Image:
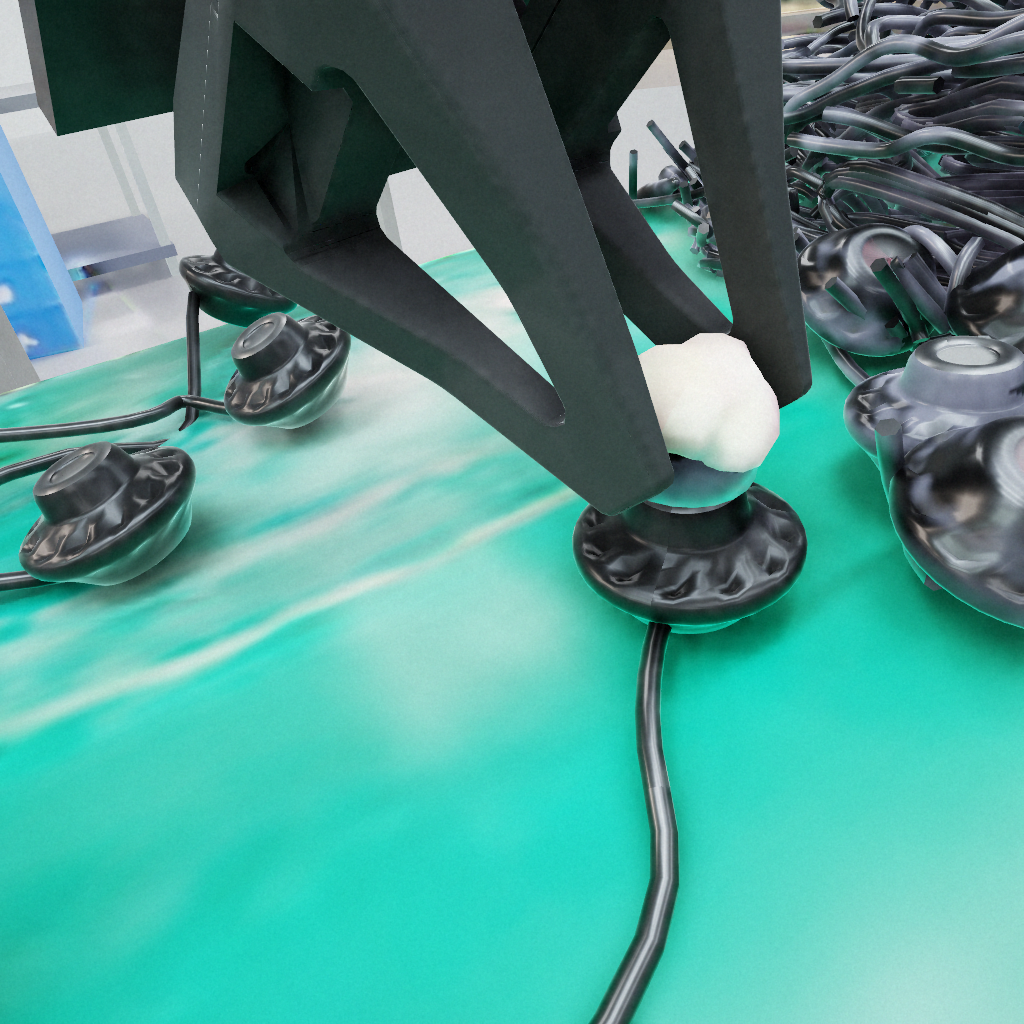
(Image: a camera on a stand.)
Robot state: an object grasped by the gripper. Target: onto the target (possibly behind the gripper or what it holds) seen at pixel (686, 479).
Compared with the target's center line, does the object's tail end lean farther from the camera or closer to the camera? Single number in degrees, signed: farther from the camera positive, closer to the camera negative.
-6
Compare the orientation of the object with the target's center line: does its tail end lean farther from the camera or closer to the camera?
closer
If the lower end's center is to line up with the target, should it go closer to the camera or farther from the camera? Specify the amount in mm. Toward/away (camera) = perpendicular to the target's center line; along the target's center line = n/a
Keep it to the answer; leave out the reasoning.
farther, 5.2 mm
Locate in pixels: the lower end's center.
(676, 454)
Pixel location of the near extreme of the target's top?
(686, 512)
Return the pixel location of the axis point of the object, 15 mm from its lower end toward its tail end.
(692, 373)
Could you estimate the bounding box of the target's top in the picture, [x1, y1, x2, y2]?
[631, 451, 742, 511]
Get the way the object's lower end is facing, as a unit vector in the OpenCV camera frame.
[-0.01, 0.74, 0.68]
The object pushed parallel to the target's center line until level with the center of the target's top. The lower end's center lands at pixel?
(677, 497)
